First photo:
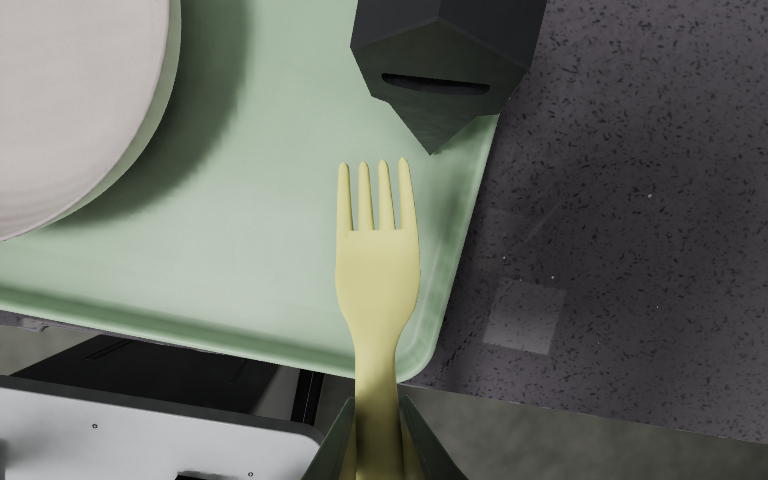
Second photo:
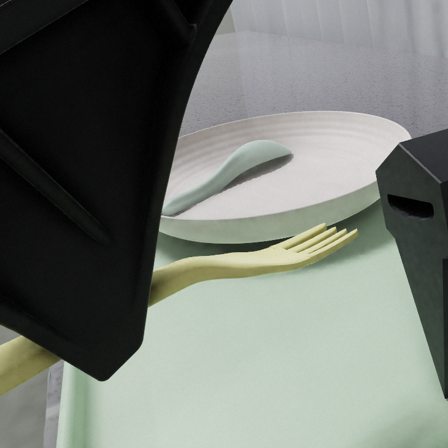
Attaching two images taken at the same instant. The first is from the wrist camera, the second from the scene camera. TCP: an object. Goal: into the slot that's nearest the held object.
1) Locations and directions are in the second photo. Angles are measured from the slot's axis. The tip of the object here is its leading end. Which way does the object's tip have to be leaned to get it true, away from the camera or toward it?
Toward
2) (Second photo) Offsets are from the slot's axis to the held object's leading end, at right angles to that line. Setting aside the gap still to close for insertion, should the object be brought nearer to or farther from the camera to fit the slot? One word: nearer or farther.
nearer
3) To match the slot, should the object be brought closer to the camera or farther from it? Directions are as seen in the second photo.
Closer
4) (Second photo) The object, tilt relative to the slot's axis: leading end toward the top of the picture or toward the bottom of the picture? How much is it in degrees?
8° up
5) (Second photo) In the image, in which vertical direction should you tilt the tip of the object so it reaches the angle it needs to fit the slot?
Down
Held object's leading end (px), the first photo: (373, 160)
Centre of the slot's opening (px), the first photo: (433, 86)
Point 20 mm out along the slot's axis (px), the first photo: (417, 160)
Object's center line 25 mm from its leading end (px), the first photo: (376, 242)
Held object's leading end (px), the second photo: (341, 229)
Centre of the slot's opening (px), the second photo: (409, 208)
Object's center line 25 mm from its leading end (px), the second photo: (285, 260)
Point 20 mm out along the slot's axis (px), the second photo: (360, 226)
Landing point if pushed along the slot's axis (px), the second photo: (391, 212)
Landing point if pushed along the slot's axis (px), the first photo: (387, 86)
